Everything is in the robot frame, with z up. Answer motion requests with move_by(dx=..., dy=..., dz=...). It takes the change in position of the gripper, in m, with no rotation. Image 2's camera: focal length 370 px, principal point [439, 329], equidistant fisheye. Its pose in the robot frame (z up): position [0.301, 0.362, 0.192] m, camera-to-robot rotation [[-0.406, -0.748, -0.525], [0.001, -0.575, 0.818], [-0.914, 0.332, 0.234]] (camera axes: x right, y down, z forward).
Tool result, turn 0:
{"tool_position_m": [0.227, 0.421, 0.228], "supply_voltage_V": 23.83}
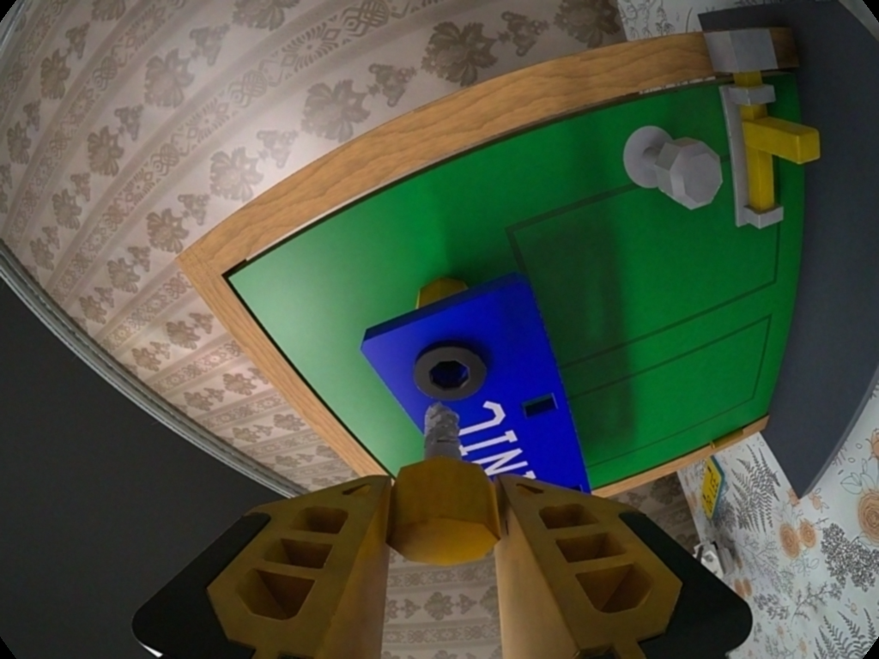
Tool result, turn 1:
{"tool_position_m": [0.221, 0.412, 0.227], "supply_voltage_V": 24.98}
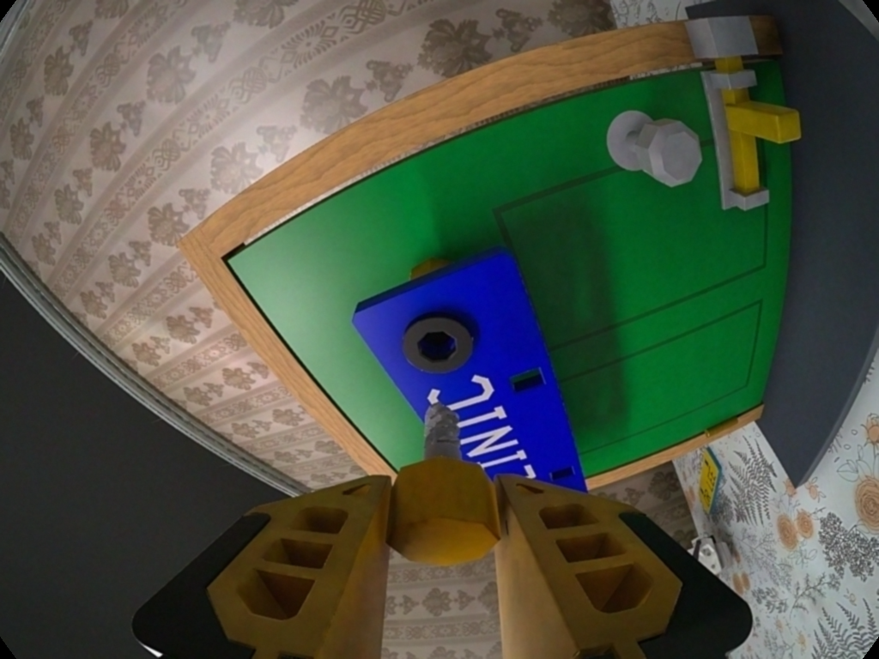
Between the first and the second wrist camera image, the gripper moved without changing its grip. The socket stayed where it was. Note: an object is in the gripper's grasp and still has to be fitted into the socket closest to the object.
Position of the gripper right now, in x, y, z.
[0.221, 0.412, 0.227]

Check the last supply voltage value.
24.98 V
